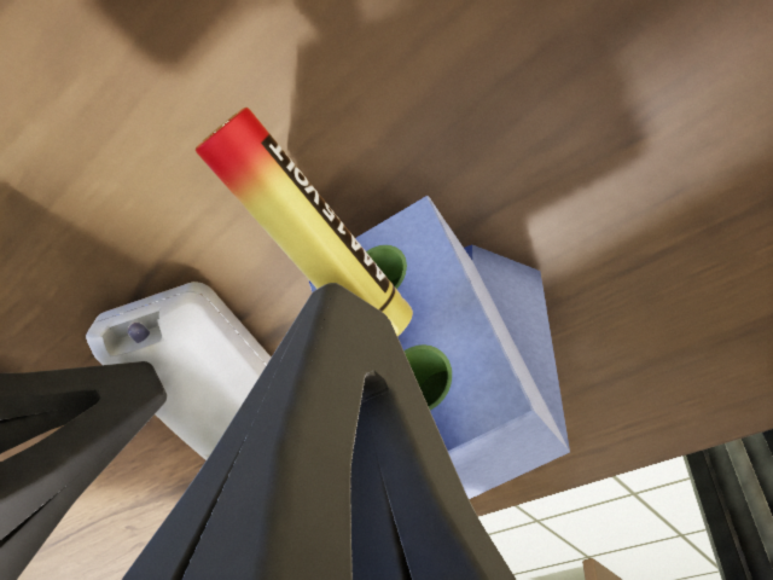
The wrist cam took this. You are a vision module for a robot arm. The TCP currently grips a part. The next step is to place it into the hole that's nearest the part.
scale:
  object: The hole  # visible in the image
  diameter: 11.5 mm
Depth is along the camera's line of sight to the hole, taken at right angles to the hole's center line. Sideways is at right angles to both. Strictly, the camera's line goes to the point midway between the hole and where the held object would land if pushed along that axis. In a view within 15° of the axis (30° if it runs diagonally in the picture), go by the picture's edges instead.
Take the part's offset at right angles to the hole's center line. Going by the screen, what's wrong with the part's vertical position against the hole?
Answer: It's high
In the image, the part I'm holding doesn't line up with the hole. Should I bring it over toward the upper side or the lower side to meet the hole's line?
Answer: lower
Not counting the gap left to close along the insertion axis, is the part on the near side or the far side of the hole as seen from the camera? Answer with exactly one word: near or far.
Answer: far
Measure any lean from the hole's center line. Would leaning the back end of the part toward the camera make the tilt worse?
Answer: No
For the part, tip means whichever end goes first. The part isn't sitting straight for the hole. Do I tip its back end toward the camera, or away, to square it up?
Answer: Toward
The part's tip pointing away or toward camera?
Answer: toward
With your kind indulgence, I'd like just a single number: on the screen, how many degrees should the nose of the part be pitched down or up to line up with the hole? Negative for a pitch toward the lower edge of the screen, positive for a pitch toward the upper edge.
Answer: +8°
